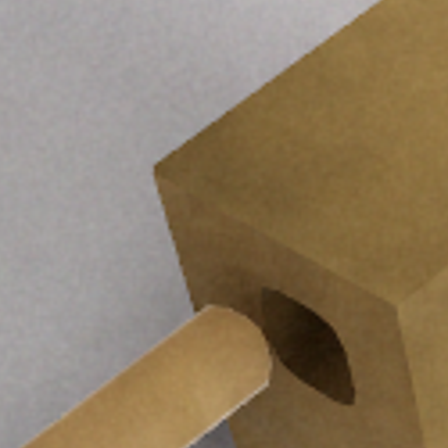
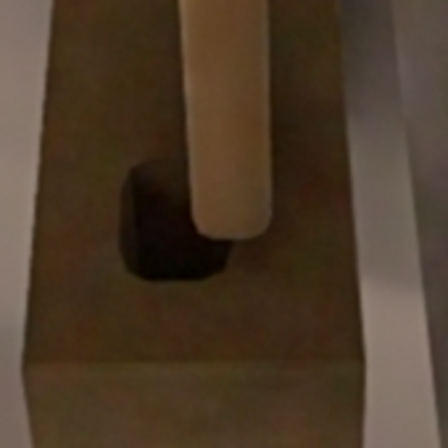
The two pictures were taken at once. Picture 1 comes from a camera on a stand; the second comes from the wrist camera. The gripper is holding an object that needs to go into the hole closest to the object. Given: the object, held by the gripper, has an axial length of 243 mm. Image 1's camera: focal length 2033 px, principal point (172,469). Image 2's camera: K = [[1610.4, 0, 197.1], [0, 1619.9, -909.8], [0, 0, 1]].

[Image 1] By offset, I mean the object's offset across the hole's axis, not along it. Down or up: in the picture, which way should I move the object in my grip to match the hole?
down
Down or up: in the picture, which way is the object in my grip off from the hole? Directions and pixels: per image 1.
up
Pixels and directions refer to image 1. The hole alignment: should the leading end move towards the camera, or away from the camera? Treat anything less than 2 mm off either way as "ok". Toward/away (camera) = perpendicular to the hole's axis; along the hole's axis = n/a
Towards
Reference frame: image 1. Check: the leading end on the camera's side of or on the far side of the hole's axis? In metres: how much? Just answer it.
0.0036 m to the far side
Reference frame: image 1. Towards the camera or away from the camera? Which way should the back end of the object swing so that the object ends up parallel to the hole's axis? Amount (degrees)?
1° away
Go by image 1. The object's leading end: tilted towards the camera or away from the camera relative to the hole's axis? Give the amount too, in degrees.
1° away
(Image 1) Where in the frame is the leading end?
(246,338)
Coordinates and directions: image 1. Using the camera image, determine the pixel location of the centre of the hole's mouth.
(307,346)
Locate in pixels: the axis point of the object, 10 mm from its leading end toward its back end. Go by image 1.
(156,407)
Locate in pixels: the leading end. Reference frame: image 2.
(232,201)
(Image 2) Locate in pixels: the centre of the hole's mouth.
(175,218)
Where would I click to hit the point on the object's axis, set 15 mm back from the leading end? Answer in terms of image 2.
(228,102)
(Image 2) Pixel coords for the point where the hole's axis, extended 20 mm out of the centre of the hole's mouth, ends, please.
(167,83)
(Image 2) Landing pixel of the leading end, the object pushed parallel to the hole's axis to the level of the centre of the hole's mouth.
(232,215)
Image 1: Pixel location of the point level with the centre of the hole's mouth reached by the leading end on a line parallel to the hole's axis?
(265,323)
